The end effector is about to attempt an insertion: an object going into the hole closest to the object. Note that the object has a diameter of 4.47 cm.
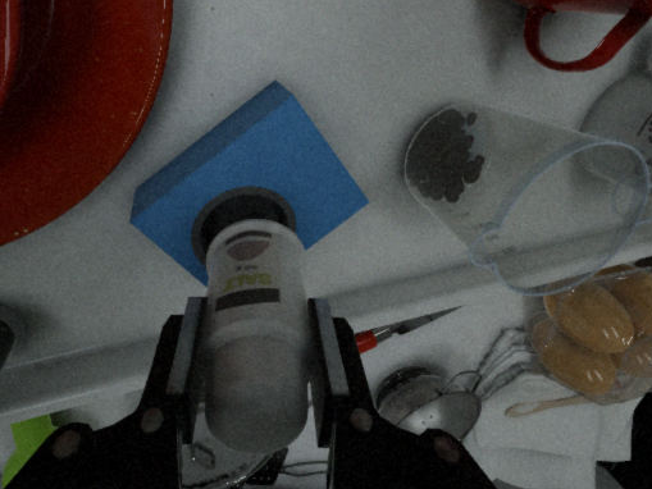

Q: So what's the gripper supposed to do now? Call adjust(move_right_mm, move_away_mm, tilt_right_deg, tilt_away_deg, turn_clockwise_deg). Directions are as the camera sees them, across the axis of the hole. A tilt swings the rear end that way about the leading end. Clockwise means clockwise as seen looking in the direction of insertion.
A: adjust(-1.4, 3.9, 11, 3, 0)
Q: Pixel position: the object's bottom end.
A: (256, 260)
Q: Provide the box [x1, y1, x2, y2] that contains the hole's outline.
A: [199, 194, 287, 270]
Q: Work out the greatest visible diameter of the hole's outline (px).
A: 90 px
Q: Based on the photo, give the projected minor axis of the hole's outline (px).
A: 73 px
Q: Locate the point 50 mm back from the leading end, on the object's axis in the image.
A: (256, 360)
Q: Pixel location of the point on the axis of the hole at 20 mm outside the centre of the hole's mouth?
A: (252, 258)
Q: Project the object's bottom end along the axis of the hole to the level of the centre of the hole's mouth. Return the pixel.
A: (245, 226)
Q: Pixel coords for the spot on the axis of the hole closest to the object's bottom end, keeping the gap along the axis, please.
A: (255, 267)
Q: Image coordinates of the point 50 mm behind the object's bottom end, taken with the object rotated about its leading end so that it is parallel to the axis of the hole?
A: (287, 357)
